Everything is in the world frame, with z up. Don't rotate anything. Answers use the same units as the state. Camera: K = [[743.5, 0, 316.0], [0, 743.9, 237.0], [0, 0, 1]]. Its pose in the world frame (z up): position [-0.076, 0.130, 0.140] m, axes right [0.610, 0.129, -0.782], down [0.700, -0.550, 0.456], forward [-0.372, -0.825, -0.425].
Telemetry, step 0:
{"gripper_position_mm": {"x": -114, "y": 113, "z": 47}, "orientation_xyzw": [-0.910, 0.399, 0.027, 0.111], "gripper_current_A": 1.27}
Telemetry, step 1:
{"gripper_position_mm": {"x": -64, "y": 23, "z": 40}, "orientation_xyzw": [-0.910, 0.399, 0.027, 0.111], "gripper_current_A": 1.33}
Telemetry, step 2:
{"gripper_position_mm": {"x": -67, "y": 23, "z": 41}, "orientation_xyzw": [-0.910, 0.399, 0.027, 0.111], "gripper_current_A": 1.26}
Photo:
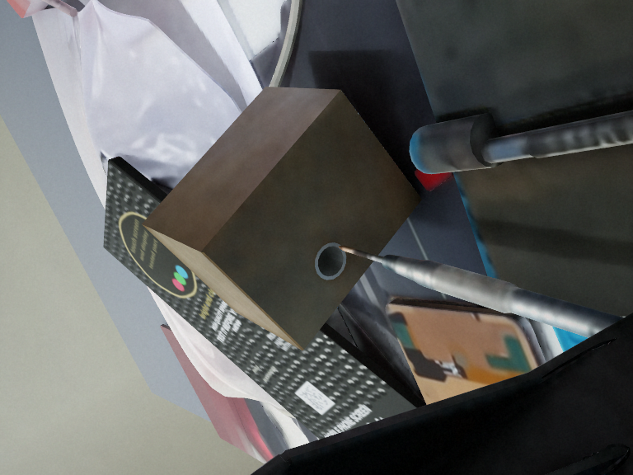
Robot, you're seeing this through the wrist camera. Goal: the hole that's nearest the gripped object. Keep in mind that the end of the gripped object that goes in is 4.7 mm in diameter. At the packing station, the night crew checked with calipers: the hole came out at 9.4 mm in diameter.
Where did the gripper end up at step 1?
{"x": -64, "y": 23, "z": 40}
